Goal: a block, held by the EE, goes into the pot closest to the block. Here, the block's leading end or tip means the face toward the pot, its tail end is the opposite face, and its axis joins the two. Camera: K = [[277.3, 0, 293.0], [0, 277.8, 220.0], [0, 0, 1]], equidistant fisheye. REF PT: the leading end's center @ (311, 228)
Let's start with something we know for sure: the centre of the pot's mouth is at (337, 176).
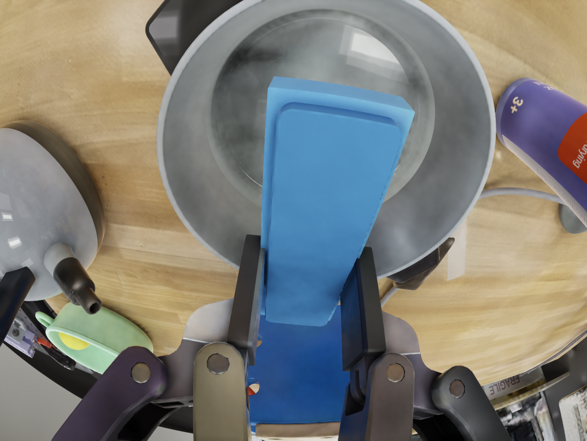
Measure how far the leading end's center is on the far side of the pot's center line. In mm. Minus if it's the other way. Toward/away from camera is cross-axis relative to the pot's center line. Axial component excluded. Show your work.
Leading end at (311, 228), pot at (337, 176)
Gap along the axis ≈ 10.5 mm
Pushed straight in, it lands at (310, 208)
Its miss has a component of 27.1 px farther from the camera
Scale that way ≈ 2.37 px/mm
Offset = 27.1 / 2.37 = 11.4 mm
Final answer: 11.4
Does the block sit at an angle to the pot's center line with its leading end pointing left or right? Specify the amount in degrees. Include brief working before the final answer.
Leading end at (311, 228)
10 mm back along its center line: (311, 251)
If it were straight, that would be at (313, 249)
The difference has a component of 2.2 px left
At about 3.26 px/mm, that's 2.2 / 3.26 = 0.7 mm
Its tail end leans asin(0.7 / 10) = 4° that way, so its leading end points right
Final answer: 4° right
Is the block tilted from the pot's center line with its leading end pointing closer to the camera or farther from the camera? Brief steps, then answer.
Leading end at (311, 228)
10 mm back along its center line: (311, 251)
If it were straight, that would be at (313, 249)
The difference has a component of 1.2 px farther from the camera
At about 2.27 px/mm, that's 1.2 / 2.27 = 0.5 mm
Its tail end leans asin(0.5 / 10) = 3° that way, so its leading end points closer to the camera
Final answer: Closer
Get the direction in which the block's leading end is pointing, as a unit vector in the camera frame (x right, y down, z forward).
[0.05, -0.69, 0.72]
